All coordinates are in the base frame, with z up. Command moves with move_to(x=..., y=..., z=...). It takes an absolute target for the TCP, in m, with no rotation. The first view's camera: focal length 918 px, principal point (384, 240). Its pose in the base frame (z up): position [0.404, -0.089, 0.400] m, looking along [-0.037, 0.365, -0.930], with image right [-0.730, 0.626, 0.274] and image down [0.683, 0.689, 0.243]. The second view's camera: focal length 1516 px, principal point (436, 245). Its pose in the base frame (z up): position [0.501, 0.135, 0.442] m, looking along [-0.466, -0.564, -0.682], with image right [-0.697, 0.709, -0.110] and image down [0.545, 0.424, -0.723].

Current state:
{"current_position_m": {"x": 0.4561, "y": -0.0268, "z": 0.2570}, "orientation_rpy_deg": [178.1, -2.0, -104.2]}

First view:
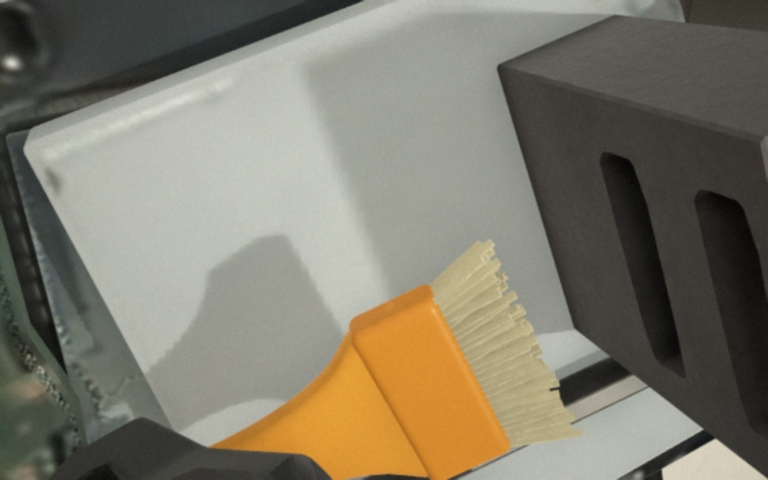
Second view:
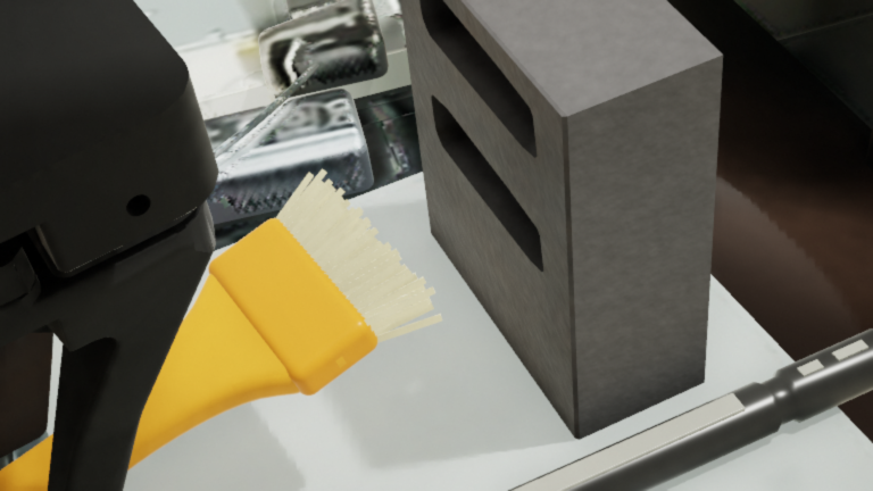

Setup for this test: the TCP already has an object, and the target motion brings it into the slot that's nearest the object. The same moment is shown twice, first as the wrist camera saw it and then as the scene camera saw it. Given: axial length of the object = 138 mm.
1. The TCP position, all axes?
{"x": 0.4561, "y": -0.0268, "z": 0.2570}
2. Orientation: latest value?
[178.1, -2.0, -104.2]
